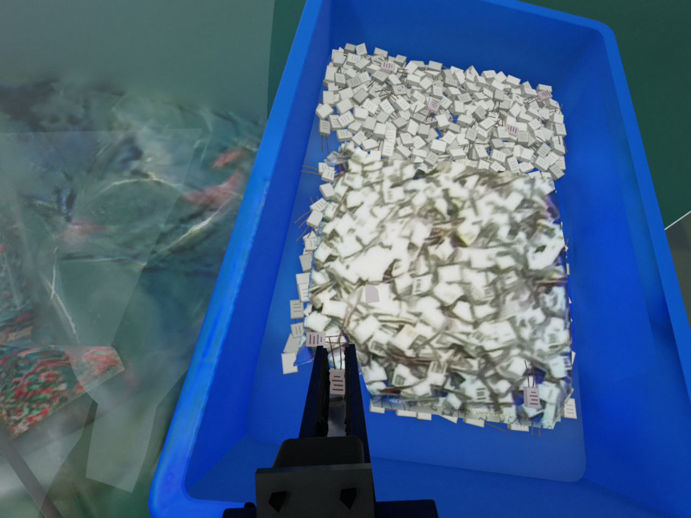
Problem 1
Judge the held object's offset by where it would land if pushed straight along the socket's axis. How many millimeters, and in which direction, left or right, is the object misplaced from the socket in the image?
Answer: 4.2 mm, right

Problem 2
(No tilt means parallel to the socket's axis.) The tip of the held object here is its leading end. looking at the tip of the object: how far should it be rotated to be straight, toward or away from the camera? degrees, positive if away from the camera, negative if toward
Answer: -10°

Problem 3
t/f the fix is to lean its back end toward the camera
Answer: false

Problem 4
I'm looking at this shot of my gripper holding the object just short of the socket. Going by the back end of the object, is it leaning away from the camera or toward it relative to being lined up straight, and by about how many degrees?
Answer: Toward the camera, 10°

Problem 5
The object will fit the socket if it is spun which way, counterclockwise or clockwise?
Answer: counterclockwise

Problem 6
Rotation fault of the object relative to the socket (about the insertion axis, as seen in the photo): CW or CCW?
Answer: CW

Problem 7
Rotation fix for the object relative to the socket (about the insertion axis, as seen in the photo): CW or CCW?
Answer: CCW

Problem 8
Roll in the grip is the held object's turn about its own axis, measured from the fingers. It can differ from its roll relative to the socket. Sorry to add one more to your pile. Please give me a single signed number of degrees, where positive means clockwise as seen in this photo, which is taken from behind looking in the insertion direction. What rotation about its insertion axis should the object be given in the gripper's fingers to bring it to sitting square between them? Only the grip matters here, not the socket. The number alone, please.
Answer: -13

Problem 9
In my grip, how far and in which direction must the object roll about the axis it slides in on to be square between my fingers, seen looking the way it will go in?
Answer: 13° counterclockwise

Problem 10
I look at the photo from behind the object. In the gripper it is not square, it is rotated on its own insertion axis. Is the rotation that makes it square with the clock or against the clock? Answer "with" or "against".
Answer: against
